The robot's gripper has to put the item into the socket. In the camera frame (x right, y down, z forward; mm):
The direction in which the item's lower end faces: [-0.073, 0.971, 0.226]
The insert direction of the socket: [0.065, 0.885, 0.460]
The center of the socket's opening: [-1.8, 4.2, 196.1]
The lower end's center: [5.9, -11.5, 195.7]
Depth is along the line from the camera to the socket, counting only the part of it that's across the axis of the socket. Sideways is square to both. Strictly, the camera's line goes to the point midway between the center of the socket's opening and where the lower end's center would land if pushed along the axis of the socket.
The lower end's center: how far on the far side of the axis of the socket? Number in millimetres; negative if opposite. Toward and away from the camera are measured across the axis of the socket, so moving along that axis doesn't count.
7
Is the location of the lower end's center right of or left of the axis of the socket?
Right
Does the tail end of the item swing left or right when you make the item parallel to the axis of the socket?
Left
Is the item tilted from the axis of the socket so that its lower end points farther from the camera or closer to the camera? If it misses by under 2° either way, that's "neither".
Closer
